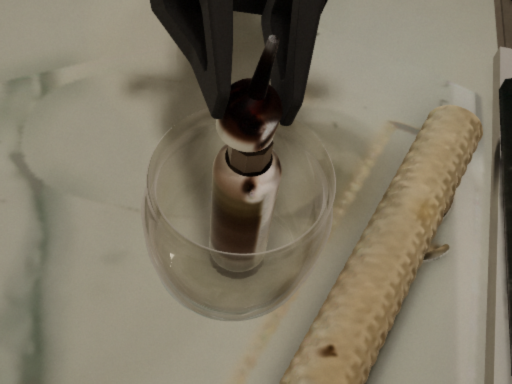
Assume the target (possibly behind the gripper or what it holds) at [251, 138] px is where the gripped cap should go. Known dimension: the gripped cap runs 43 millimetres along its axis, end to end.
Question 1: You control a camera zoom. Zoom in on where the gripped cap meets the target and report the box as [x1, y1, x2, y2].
[160, 30, 340, 210]
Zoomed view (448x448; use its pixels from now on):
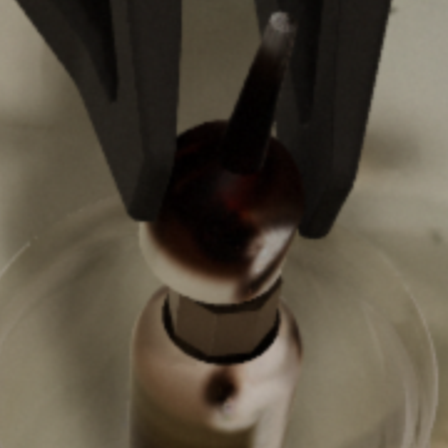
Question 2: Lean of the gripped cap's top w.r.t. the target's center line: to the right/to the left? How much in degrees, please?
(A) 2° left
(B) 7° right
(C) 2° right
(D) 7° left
B
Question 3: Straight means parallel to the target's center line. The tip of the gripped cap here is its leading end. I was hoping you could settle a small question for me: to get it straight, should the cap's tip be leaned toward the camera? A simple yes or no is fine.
No
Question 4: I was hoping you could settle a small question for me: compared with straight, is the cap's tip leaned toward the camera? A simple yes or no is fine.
Yes
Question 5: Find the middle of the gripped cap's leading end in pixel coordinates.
[210, 250]
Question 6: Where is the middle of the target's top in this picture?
[227, 270]
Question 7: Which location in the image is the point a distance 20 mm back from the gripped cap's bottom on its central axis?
[242, 152]
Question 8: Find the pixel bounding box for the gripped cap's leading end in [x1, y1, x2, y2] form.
[137, 194, 281, 308]
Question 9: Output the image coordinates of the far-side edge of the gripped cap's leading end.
[217, 195]
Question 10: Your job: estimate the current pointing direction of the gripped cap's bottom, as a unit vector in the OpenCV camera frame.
[-0.22, 0.54, 0.81]
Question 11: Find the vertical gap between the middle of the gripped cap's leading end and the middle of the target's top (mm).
4.4
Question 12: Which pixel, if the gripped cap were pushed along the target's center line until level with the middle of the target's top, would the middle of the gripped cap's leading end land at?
[207, 269]
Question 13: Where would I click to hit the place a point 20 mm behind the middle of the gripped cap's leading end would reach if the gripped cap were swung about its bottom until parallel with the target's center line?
[222, 152]
